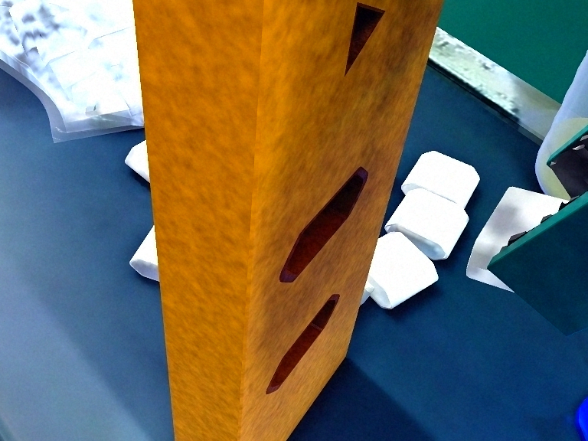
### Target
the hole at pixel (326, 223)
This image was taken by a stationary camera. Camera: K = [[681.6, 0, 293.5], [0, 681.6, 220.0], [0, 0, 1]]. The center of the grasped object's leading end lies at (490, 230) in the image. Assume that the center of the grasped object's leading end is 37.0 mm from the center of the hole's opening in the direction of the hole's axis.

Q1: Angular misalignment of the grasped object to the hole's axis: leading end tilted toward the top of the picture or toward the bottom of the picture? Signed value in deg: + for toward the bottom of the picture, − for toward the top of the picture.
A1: 10
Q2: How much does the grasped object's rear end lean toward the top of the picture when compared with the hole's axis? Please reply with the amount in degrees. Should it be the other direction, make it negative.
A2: 10
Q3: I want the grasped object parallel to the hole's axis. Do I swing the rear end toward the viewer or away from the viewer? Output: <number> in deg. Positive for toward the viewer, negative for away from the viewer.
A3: -10
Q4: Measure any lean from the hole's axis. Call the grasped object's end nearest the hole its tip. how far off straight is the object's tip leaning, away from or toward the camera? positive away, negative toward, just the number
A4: +10°
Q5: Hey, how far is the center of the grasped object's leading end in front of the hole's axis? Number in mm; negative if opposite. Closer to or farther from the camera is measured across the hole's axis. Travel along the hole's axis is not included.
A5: -14.8
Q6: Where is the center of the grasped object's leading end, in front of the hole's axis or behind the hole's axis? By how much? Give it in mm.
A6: 14.8 mm behind
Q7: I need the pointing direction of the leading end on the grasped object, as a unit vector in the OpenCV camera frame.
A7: [-0.83, -0.27, 0.48]
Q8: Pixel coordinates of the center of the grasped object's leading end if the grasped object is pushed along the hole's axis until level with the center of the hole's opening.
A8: (370, 170)
